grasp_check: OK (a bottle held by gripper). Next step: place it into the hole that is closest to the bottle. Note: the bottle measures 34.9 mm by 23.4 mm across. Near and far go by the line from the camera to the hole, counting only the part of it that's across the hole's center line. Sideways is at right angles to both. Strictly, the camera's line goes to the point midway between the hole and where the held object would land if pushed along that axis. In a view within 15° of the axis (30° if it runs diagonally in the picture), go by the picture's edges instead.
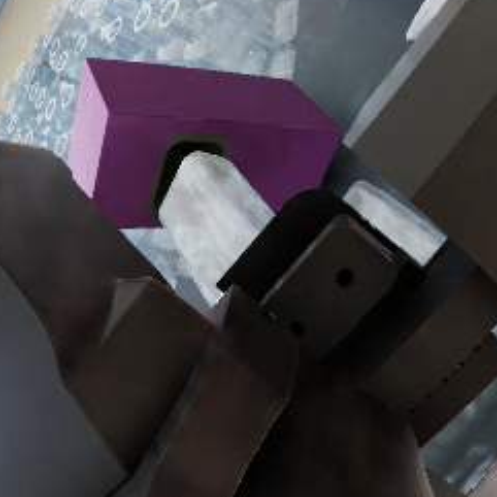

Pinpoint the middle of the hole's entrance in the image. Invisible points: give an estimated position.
(188, 179)

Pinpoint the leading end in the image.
(193, 188)

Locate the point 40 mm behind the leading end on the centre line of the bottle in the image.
(235, 248)

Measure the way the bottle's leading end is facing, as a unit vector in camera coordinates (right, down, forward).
[-0.36, -0.55, 0.75]

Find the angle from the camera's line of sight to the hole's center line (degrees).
41.0°

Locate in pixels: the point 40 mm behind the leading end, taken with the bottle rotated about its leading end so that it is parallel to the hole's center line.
(229, 254)

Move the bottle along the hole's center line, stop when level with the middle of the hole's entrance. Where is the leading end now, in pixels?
(190, 184)

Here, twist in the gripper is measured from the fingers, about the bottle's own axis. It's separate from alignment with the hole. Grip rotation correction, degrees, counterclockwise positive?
-13.6°

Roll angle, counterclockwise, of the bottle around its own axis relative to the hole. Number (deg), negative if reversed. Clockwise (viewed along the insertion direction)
-12.7

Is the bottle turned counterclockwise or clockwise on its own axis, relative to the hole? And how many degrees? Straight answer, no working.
clockwise, 12.7°

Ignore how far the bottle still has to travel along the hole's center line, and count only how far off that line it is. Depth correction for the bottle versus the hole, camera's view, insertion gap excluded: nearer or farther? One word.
nearer

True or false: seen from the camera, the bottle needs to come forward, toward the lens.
True

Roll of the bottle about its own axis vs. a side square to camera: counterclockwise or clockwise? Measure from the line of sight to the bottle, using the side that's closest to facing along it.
counterclockwise

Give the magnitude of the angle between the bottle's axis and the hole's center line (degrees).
4.1°
